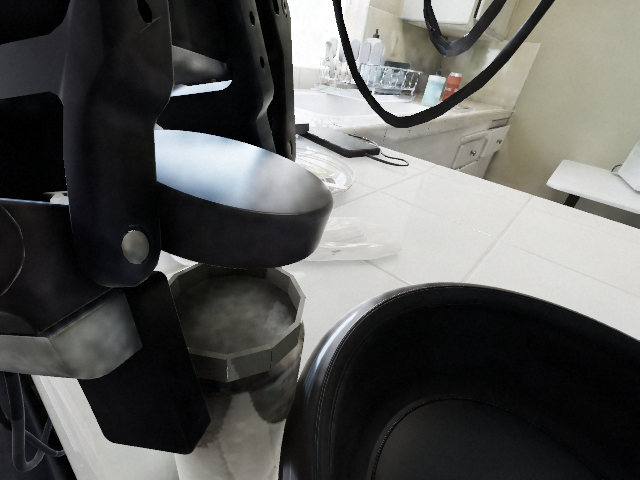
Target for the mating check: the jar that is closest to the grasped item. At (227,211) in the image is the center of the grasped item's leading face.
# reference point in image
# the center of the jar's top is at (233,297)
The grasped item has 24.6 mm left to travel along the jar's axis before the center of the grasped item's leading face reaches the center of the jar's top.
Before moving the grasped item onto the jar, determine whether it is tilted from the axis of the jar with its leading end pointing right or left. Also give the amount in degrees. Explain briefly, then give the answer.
Leading end at (227,211)
10 mm back along its center line: (235,170)
If it were straight, that would be at (226,168)
The difference has a component of 9.4 px right
At about 4.87 px/mm, that's 9.4 / 4.87 = 1.9 mm
Its top leans asin(1.9 / 10) = 11° that way, so its leading end points left
So: Left, 11 degrees

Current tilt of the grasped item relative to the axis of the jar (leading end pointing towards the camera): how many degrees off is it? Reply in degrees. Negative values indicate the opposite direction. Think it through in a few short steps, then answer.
If it were straight, the grasped item would be seen about 63° from end-on
It's seen about 64° from end-on
Its top leans 64 - 63 = 1° away from the camera, so its leading end points towards the camera
So: 1

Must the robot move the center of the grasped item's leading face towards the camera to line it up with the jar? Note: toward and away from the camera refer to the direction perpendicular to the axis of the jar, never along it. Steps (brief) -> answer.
Leading end at (227,211), jar at (233,297)
Gap along the axis ≈ 24.6 mm
Pushed straight on, it lands at (228,293)
Its miss has a component of 5.0 px away from the camera
Scale that way ≈ 2.52 px/mm
Offset = 5.0 / 2.52 = 2.0 mm
So: Yes

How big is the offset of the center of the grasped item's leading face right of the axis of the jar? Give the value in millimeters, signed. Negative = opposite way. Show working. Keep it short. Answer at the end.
Leading end at (227,211), jar at (233,297)
Gap along the axis ≈ 24.6 mm
Pushed straight on, it lands at (228,293)
Its miss has a component of 4.5 px left
Scale that way ≈ 3.9 px/mm
Offset = 4.5 / 3.9 = 1.2 mm
So: -1.2
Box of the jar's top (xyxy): [152, 256, 305, 359]
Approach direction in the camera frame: [-0.13, 0.85, 0.51]
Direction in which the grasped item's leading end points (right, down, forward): [-0.31, 0.84, 0.44]
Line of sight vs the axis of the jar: 48 degrees
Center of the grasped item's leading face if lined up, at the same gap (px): (232,215)
